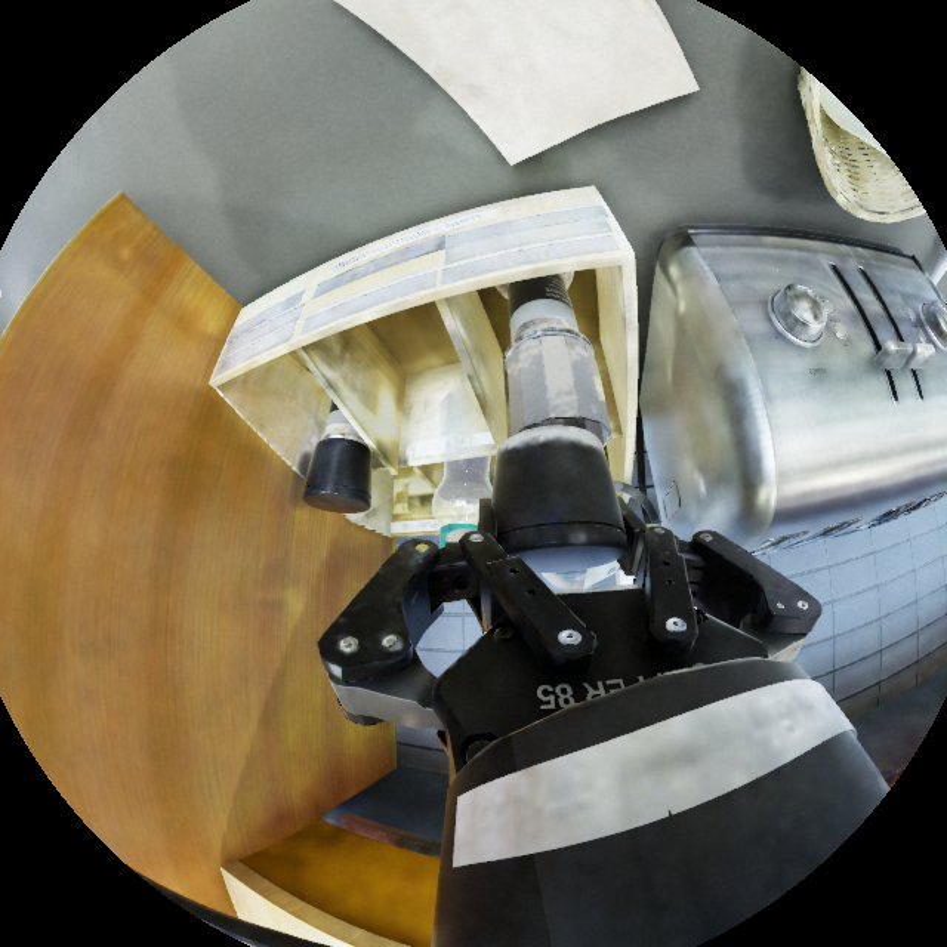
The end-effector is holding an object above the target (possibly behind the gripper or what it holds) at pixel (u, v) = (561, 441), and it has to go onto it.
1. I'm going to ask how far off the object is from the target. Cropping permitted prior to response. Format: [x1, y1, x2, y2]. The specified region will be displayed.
[410, 400, 640, 630]
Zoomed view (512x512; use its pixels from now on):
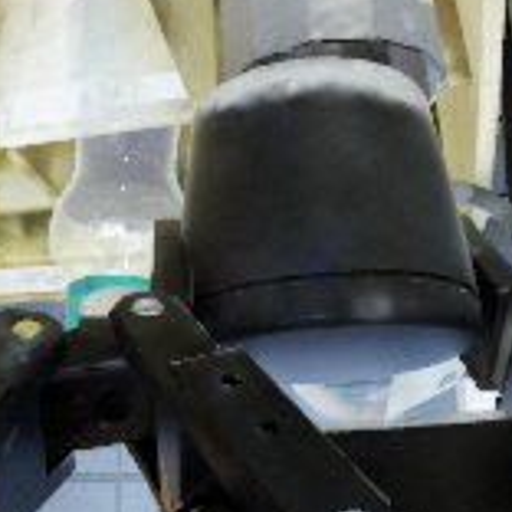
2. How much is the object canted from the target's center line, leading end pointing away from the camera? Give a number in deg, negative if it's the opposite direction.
3
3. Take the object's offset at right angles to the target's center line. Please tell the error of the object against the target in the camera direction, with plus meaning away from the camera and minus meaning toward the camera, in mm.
-3.6 mm
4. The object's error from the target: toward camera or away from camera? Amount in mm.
Toward camera, 3.6 mm.
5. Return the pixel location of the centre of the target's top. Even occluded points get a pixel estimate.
(336, 93)
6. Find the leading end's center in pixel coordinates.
(310, 118)
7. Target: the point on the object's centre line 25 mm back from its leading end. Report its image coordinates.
(318, 229)
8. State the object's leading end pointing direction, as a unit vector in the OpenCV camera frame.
[0.02, -0.91, 0.42]
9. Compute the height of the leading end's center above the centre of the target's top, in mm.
6.8
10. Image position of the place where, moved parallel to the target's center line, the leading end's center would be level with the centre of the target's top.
(307, 89)
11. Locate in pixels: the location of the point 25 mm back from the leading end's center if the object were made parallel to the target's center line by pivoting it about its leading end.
(319, 231)
